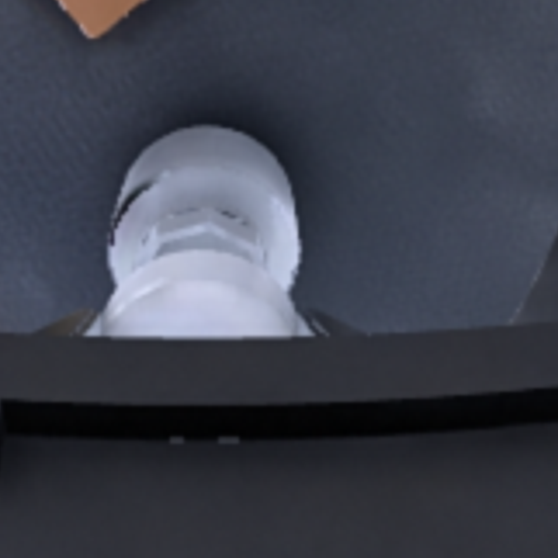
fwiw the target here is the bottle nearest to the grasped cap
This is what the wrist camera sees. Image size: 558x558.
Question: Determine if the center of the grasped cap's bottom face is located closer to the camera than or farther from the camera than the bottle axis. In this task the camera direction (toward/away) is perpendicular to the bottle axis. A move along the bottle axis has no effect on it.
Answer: Closer

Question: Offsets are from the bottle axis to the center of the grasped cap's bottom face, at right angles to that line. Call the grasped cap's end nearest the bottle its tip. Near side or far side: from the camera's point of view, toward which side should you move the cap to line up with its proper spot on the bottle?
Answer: Far side

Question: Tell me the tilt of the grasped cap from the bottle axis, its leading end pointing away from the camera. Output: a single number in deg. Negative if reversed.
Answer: -2

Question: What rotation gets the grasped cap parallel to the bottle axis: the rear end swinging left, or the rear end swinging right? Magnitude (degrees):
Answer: Left, 1°

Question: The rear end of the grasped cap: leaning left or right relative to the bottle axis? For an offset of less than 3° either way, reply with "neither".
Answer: neither
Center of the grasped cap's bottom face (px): (200, 334)
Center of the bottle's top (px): (201, 287)
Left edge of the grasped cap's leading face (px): (101, 330)
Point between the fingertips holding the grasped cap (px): (190, 334)
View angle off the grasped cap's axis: 27°
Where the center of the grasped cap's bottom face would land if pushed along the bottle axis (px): (202, 277)
